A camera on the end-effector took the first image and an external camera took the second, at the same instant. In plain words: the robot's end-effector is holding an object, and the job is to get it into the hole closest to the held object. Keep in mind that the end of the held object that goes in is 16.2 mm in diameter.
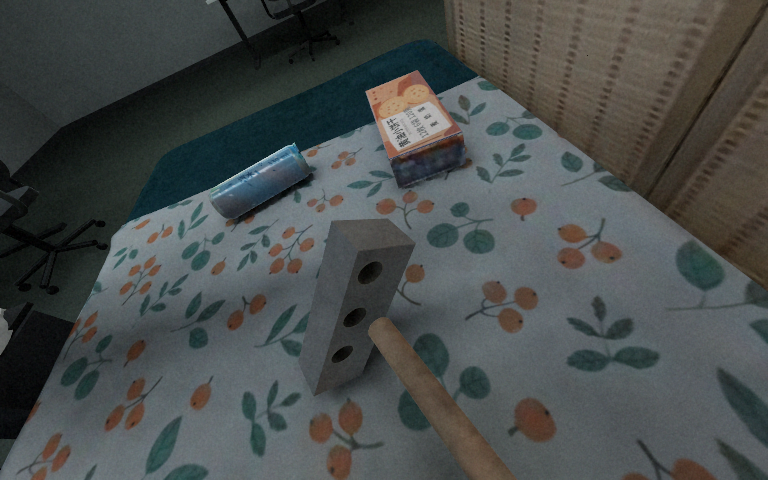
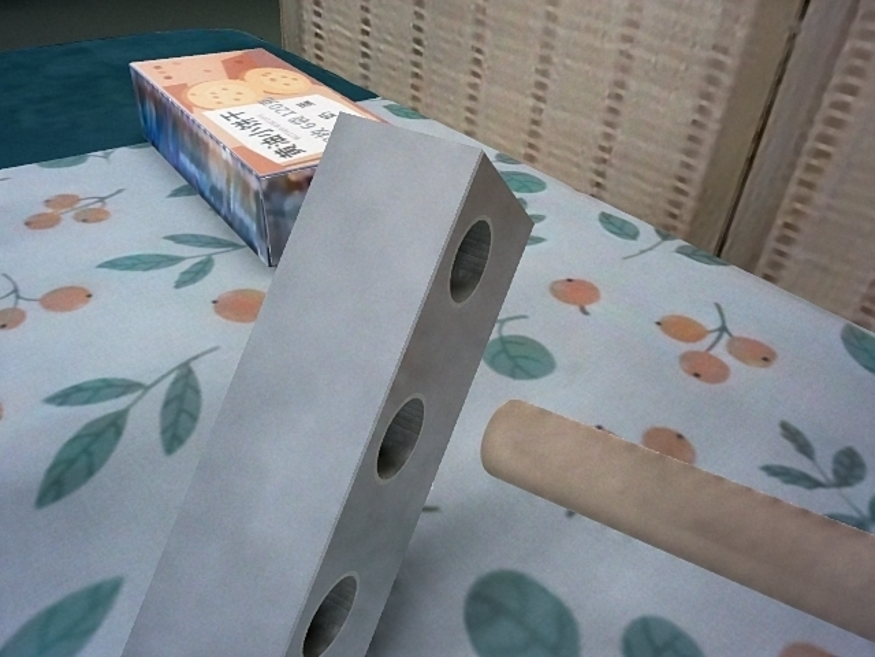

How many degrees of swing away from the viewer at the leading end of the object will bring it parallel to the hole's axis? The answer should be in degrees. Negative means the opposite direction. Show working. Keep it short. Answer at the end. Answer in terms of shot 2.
If it were straight, the object would be seen about 75° from end-on
It's seen about 74° from end-on
Its rear end leans 75 - 74 = 1° toward the viewer, so its leading end points away from the viewer
Answer: -1
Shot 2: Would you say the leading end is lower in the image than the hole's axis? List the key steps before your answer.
Leading end at (487, 429), hole at (401, 438)
Gap along the axis ≈ 14.7 mm
Pushed straight in, it lands at (425, 402)
Its miss has a component of 42.4 px toward the top of the picture
Scale that way ≈ 4.91 px/mm
Offset = 42.4 / 4.91 = 8.6 mm
Answer: No
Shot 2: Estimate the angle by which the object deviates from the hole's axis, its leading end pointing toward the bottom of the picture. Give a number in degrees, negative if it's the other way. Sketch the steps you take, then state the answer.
Leading end at (487, 429)
50 mm back along its center line: (745, 535)
If it were straight, that would be at (743, 541)
The difference has a component of 5.7 px toward the top of the picture
At about 5.78 px/mm, that's 5.7 / 5.78 = 1.0 mm
Its rear end leans asin(1.0 / 50) = 1° that way, so its leading end points toward the bottom of the picture
Answer: +1
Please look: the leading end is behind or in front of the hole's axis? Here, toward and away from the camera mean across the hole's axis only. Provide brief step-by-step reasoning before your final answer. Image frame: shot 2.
Shot 2: leading end at (487, 429), hole at (401, 438)
Shot 1: leading end at (376, 323), hole at (355, 317)
Let g be the gap along the axis, d the offset away from shot 2's camera, and s the offset downward in shot 2
s ≈ -8.7 mm
In shot 2 it looks 15.0 mm out along the axis: 0.93 g + 0.36 d + 0.01 s = 15.0
In shot 1 it looks 8.8 mm across the axis (right is positive): 0.74 d - 0.67 s = 8.8
Solving: g = 14.7 mm, d = 4.0 mm
Answer: Behind
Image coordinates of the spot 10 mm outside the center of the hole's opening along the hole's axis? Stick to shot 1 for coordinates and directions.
(362, 328)
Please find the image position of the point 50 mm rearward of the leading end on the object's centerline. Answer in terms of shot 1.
(427, 391)
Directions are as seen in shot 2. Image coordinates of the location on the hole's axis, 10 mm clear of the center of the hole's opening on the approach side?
(444, 458)
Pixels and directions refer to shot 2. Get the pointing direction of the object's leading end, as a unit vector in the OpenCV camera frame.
[-0.87, -0.31, 0.38]
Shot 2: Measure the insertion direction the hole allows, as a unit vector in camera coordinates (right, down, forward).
[-0.87, -0.33, 0.37]
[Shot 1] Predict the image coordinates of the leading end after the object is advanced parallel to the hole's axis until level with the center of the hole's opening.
(364, 307)
